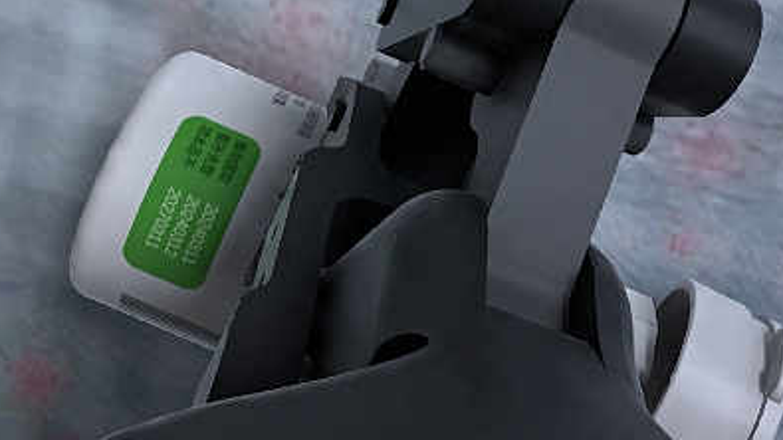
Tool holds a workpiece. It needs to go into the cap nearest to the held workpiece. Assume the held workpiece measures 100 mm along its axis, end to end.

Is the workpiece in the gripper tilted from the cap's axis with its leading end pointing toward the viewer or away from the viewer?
away
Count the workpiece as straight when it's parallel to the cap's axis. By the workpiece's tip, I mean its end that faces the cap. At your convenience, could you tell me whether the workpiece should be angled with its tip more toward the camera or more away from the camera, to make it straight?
Toward
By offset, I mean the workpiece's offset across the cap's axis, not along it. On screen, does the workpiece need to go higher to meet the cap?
Yes
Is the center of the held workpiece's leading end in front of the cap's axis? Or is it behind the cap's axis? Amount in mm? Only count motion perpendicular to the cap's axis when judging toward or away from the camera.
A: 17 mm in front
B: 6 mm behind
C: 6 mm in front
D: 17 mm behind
B
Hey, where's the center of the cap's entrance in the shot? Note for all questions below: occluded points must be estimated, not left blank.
[645, 371]
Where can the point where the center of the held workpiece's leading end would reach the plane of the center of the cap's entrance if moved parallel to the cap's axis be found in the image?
[630, 381]
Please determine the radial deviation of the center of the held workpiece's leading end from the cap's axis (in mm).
7 mm
